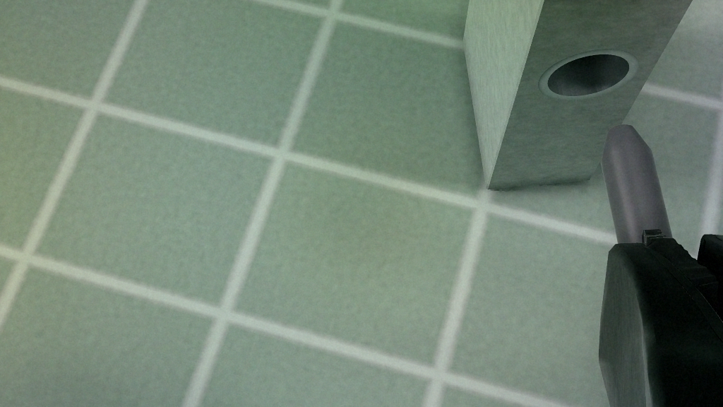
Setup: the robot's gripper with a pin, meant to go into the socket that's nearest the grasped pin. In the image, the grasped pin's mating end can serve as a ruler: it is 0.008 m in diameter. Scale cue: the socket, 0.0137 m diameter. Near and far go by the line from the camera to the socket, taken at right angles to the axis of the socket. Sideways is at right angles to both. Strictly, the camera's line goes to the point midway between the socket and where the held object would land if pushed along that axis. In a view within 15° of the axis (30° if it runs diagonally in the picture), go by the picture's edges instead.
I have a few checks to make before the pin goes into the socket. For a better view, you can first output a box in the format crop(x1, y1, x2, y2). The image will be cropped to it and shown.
crop(413, 10, 723, 320)
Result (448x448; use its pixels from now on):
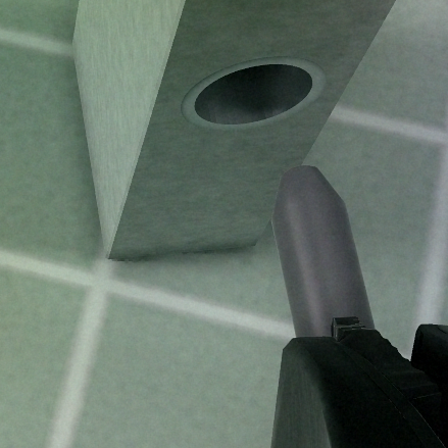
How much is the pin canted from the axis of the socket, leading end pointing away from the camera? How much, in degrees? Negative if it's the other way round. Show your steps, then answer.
Leading end at x=299, y=172
10 mm back along its center line: x=317, y=255
If it were straight, that would be at x=317, y=254
The difference has a component of 0.4 px farther from the camera
At about 3.17 px/mm, that's 0.4 / 3.17 = 0.1 mm
Its tail end leans asin(0.1 / 10) = 1° that way, so its leading end points closer to the camera
Final answer: -1
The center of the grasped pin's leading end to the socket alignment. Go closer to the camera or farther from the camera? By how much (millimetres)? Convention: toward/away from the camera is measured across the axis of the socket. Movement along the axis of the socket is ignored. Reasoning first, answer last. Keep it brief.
Leading end at x=299, y=172, socket at x=252, y=95
Gap along the axis ≈ 12.6 mm
Pushed straight in, it lands at x=276, y=75
Its miss has a component of 14.2 px closer to the camera
Scale that way ≈ 4.04 px/mm
Offset = 14.2 / 4.04 = 3.5 mm
Final answer: farther, 3.5 mm
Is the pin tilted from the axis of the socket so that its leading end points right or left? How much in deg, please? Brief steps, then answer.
Leading end at x=299, y=172
10 mm back along its center line: x=317, y=255
If it were straight, that would be at x=317, y=254
The difference has a component of 0.3 px left
At about 9.69 px/mm, that's 0.3 / 9.69 = 0.0 mm
Its tail end leans asin(0.0 / 10) = 0° that way
Final answer: 0°
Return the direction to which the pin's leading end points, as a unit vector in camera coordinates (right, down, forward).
[-0.09, -0.93, 0.36]
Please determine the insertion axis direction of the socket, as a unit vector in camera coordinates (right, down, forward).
[-0.09, -0.92, 0.37]
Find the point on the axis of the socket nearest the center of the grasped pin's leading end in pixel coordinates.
x=273, y=190
